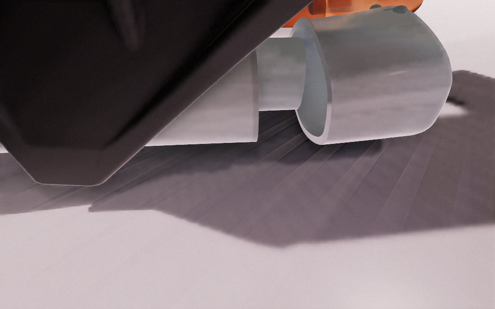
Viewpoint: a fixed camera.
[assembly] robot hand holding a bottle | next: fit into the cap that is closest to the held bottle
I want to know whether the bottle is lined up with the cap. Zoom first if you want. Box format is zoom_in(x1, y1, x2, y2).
zoom_in(120, 0, 340, 220)
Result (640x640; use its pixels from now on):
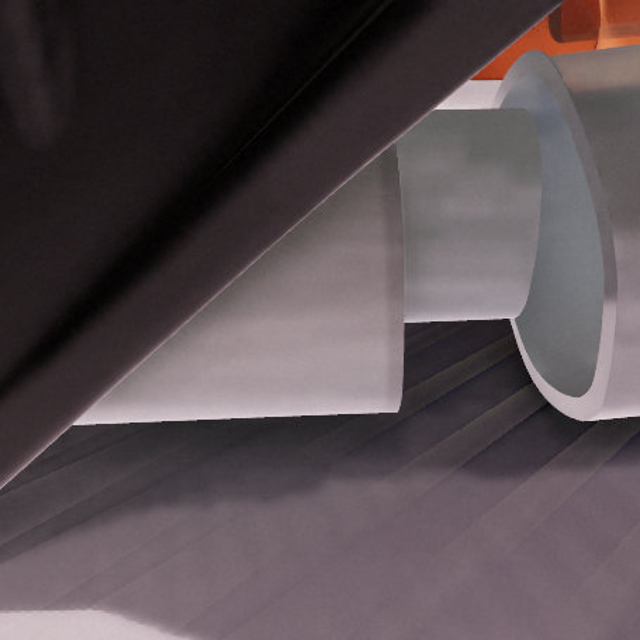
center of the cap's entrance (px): (533, 235)
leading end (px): (513, 218)
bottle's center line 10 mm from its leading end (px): (406, 222)
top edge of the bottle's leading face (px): (516, 110)
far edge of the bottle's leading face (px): (489, 222)
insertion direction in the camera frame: [0.99, -0.12, -0.04]
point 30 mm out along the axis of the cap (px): (226, 274)
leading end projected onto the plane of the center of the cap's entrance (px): (537, 215)
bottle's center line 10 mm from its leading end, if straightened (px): (406, 232)
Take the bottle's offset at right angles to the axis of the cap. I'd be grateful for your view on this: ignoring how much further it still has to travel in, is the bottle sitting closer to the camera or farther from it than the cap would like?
closer
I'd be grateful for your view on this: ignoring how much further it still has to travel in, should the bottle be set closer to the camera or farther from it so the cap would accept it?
farther
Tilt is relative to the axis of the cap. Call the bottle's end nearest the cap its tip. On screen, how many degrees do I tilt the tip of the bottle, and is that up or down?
5°, up
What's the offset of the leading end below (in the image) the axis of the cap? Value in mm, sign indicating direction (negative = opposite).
-1.7
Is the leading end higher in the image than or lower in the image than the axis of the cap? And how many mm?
1.7 mm higher
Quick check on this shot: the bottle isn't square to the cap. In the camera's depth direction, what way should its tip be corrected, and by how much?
Toward the camera, 4°
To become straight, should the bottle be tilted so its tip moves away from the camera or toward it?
It should be tilted so its tip moves toward the camera.
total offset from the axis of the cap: 2.5 mm
